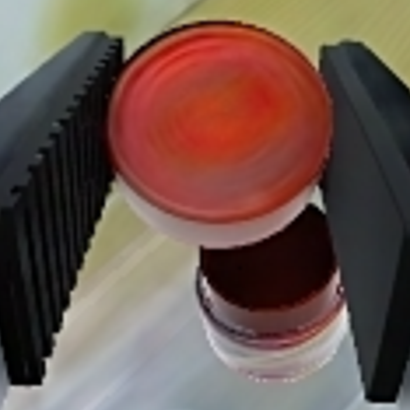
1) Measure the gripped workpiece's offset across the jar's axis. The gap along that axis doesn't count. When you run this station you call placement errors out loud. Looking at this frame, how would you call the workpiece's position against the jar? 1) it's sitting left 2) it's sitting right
1

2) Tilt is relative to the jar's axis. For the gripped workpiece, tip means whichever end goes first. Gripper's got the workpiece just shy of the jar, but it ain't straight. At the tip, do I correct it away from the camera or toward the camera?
Toward

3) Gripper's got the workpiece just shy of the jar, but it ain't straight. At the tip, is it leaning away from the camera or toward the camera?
Away

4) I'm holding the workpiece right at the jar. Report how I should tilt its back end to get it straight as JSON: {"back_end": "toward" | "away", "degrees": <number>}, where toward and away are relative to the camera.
{"back_end": "away", "degrees": 18}

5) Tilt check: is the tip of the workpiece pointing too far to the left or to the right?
left
